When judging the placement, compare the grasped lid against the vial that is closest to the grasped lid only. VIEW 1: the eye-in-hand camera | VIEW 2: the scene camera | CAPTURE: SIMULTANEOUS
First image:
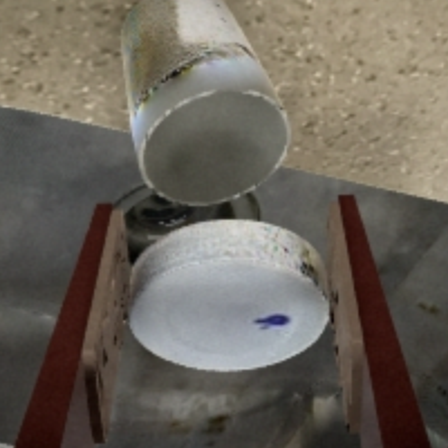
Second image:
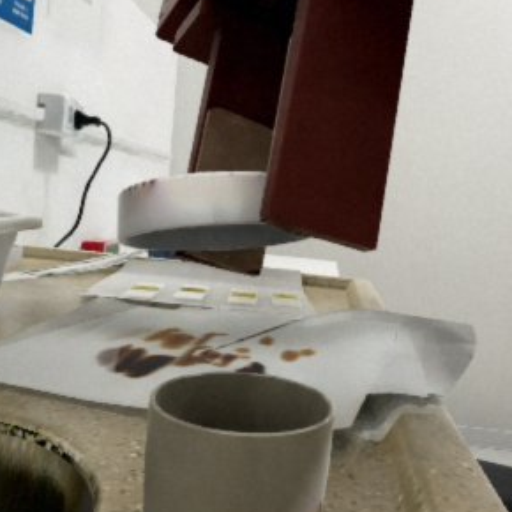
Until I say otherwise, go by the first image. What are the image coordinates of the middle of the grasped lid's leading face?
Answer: (229, 279)

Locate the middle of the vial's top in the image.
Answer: (217, 150)

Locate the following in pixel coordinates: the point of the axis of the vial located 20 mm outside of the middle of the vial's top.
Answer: (237, 210)

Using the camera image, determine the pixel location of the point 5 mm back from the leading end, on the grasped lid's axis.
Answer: (229, 299)

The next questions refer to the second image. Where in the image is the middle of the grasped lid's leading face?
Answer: (221, 239)

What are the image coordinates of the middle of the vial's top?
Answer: (243, 398)

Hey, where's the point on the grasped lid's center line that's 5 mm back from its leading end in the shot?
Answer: (220, 216)

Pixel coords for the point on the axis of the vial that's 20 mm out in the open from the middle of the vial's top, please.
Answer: (252, 304)

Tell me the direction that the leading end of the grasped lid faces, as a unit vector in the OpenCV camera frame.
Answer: [0.06, 0.98, -0.17]

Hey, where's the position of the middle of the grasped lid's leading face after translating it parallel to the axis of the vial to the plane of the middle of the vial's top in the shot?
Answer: (206, 391)

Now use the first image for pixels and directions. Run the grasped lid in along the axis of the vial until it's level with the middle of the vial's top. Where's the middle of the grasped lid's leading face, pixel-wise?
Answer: (197, 172)

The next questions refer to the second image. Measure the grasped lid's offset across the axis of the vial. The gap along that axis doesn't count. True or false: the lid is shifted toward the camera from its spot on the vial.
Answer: False

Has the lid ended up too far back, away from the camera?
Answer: Yes

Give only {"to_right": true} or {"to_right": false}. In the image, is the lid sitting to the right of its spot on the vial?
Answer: {"to_right": false}

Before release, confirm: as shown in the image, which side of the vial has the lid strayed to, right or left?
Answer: Left

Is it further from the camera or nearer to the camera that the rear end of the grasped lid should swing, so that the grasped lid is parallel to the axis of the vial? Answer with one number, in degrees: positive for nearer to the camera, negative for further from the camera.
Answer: +11.7

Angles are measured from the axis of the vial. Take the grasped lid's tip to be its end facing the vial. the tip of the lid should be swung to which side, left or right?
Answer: left

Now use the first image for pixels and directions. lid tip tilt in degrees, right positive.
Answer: 14.2
